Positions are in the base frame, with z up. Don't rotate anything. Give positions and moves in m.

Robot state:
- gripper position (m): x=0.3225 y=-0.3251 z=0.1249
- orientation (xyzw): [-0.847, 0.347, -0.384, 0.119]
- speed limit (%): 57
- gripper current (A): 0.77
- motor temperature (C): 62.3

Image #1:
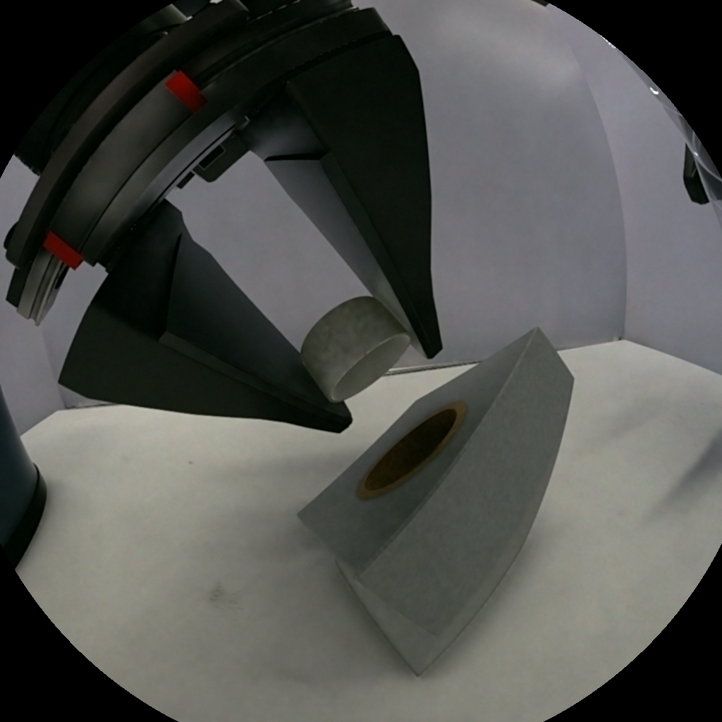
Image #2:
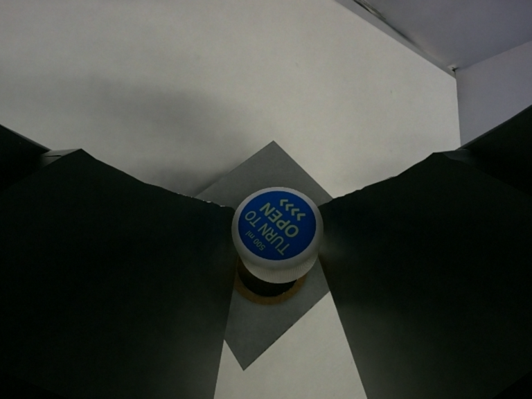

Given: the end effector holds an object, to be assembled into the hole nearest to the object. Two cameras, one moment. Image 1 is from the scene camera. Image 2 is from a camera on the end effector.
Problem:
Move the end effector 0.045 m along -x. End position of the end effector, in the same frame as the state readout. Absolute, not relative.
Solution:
x=0.2775 y=-0.3251 z=0.1249
